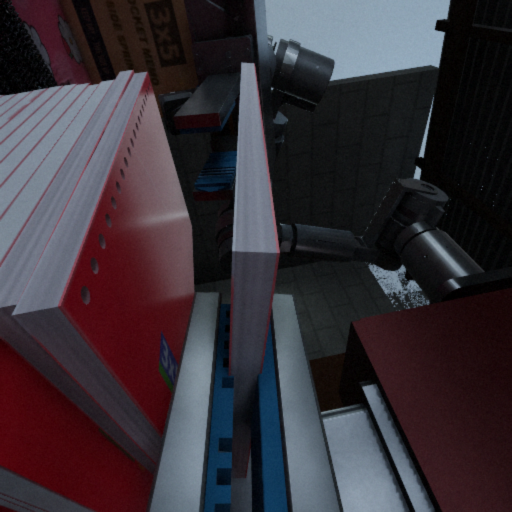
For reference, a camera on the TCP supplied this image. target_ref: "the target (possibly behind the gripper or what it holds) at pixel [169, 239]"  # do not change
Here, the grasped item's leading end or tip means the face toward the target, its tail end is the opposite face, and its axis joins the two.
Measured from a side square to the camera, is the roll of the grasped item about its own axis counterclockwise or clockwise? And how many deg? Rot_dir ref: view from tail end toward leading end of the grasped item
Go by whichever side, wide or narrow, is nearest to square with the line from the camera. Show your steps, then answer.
Across its leading end, its midline runs from (232, 303) to (239, 103)
Square to the camera, that would run from (231, 337) to (239, 107)
So it's rolled about 34° counterclockwise
Answer: Counterclockwise, 34°
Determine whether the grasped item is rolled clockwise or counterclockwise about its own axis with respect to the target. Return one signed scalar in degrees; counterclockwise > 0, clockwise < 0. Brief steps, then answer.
Across its leading end, its midline runs from (232, 303) to (239, 103)
Matched to the target, that would run from (232, 301) to (239, 104)
So it's rolled about 1° clockwise
Answer: -1
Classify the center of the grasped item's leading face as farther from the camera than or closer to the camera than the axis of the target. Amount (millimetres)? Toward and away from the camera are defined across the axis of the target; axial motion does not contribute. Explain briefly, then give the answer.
Leading end at (235, 225), target at (169, 239)
Gap along the axis ≈ 23.3 mm
Pushed straight on, it lands at (168, 237)
Its miss has a component of 0.6 px closer to the camera
Scale that way ≈ 0.55 px/mm
Offset = 0.6 / 0.55 = 1.1 mm
Answer: Closer, 1.1 mm
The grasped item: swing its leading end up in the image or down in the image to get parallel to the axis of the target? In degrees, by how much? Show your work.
Leading end at (235, 225)
10 mm back along its center line: (263, 227)
If it were straight, that would be at (263, 220)
The difference has a component of 6.3 px down in the image
At about 2.85 px/mm, that's 6.3 / 2.85 = 2.2 mm
Its tail end leans asin(2.2 / 10) = 13° that way, so its leading end points up in the image
Answer: Down, 13°
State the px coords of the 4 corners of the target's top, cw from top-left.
(148, 70), (192, 226), (201, 489), (58, 306)
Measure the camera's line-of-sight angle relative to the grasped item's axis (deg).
90°
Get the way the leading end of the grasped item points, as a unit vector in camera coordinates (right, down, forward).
[-1.00, -0.04, -0.06]
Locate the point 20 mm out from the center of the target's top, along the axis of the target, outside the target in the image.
(226, 229)
